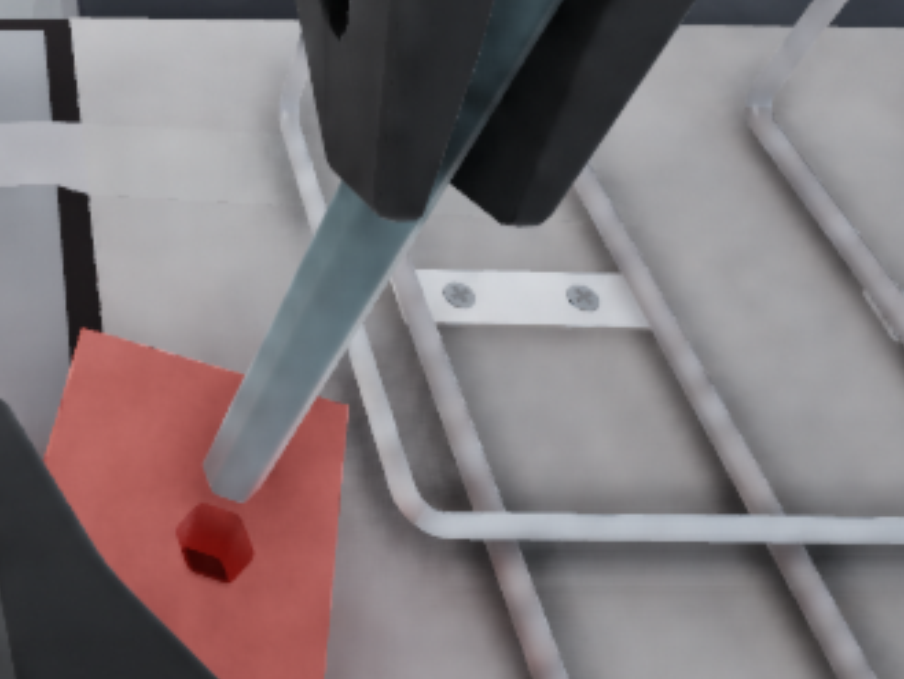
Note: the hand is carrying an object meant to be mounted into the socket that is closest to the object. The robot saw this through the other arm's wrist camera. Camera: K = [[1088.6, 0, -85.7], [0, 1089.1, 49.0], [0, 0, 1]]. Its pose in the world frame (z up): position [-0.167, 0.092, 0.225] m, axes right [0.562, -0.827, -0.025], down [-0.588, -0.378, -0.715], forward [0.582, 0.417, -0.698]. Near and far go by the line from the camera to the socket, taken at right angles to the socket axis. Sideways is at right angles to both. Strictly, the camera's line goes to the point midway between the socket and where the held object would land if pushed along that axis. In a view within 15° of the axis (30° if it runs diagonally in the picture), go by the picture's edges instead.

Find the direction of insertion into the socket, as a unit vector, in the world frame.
[0.00, 0.00, -1.00]
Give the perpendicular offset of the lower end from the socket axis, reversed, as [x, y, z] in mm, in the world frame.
[-6.3, -1.7, 0.0]
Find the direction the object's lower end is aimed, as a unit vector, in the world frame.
[0.05, 0.05, -1.00]
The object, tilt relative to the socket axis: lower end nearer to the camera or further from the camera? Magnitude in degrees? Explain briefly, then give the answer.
If it were straight, the object would be seen about 28° from end-on
It's seen about 25° from end-on
Its back end leans 28 - 25 = 3° nearer to the camera, so its lower end points further from the camera
=> further, 3°
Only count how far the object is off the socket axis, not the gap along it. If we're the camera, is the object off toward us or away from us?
away from us
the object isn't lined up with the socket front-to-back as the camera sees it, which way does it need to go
forward, toward the camera
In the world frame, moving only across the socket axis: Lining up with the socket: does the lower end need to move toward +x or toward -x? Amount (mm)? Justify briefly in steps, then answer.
Move to the right ≈ 1.4 mm, along [0.05, -1.00, 0.00]
Move further from the camera ≈ -6.4 mm, along [1.00, 0.05, 0.00]
x: 1.4 × 0.05 + -6.4 × 1.0 = -6.3 mm
=> -x, 6.3 mm
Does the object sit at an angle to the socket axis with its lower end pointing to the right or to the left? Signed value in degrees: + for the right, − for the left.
-3
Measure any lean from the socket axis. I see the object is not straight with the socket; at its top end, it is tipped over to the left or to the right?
It is tipped to the right.
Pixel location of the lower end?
[231, 474]
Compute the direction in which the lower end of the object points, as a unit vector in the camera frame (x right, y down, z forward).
[0.01, 0.66, 0.75]
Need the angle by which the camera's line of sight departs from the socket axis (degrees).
25°
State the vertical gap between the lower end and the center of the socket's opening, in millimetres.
9.3 mm
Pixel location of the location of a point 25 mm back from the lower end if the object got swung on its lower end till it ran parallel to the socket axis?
[265, 390]
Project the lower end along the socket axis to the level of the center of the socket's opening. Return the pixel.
[220, 501]
